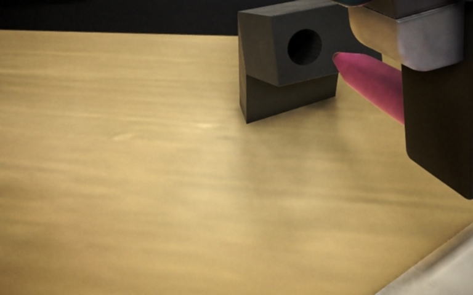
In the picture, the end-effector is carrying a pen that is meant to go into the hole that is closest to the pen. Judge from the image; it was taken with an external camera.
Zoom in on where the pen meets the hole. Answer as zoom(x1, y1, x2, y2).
zoom(230, 0, 400, 170)
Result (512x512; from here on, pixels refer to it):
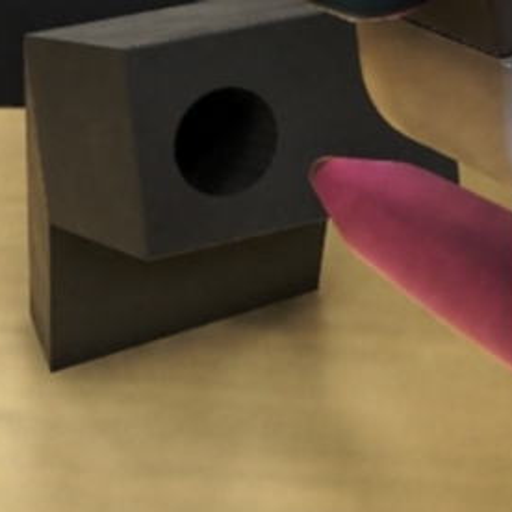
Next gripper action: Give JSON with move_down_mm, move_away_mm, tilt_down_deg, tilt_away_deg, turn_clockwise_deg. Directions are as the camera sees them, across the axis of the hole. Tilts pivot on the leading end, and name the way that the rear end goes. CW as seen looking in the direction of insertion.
{"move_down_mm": -0.6, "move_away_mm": 0.2, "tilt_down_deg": -10, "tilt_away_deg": 0, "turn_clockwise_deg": 0}
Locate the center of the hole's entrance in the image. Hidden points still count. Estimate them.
[226, 142]
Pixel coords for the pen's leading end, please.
[321, 170]
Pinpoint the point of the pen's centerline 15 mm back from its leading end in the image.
[398, 217]
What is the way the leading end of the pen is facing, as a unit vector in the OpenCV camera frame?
[-0.32, -0.41, 0.86]
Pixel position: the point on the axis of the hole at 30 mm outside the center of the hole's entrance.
[379, 177]
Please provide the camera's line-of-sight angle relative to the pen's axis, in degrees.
32 deg
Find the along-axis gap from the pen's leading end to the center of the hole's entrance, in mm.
20.2 mm
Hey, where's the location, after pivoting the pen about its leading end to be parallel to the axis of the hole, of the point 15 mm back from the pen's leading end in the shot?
[407, 190]
